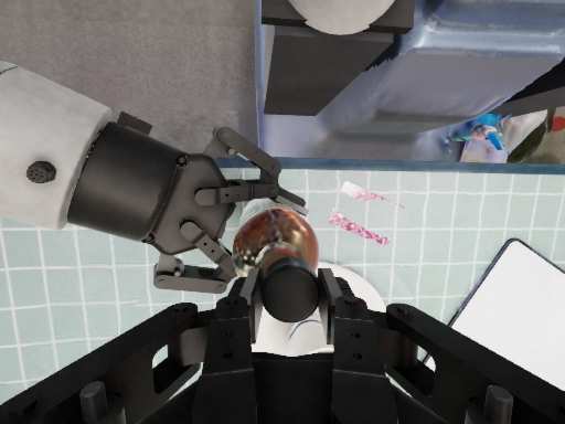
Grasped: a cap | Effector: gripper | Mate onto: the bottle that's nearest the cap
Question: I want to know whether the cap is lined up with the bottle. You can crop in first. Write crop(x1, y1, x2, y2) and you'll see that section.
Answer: crop(220, 190, 340, 310)
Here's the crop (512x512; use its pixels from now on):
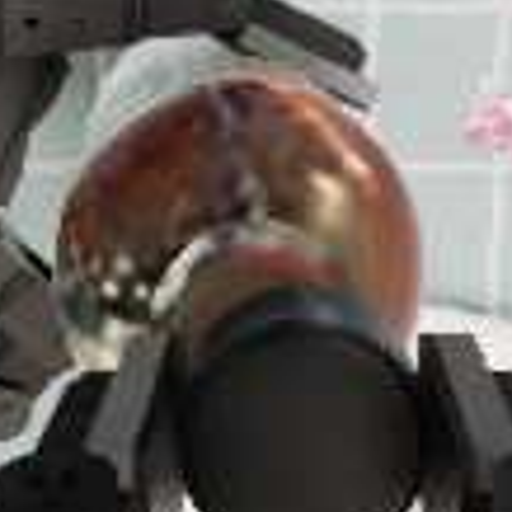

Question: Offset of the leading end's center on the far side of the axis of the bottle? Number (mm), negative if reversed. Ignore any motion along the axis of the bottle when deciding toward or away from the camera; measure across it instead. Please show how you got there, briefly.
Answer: Leading end at [300, 399], bottle at [265, 363]
Gap along the axis ≈ 4.4 mm
Pushed straight on, it lands at [296, 386]
Its miss has a component of 31.9 px to the far side
Scale that way ≈ 7.12 px/mm
Offset = 31.9 / 7.12 = 4.5 mm
So: 4.5

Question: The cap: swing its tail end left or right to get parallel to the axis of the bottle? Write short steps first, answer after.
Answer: Leading end at [300, 399]
10 mm back along its center line: [302, 428]
If it were straight, that would be at [310, 431]
The difference has a component of 7.4 px left
At about 8.2 px/mm, that's 7.4 / 8.2 = 0.9 mm
Its tail end leans asin(0.9 / 10) = 5° that way, so its leading end points right
So: right

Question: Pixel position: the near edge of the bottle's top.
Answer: [239, 275]

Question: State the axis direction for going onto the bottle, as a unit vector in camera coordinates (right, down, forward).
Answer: [-0.10, -0.14, 0.99]

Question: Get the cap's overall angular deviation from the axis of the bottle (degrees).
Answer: 7°
